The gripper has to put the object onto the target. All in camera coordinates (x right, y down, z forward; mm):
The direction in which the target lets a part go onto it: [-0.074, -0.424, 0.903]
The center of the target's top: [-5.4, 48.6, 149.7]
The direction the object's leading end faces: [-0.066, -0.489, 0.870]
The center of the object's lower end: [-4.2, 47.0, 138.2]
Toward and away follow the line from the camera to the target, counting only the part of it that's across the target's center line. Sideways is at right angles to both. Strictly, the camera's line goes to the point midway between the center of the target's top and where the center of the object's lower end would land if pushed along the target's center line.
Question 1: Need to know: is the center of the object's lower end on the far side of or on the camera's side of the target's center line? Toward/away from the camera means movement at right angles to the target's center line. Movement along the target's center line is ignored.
Camera's side
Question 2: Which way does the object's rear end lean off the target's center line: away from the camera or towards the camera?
Away
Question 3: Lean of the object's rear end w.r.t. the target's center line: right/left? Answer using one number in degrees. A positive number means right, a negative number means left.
-1
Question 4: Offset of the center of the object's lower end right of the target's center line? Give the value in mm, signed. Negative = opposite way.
0.7
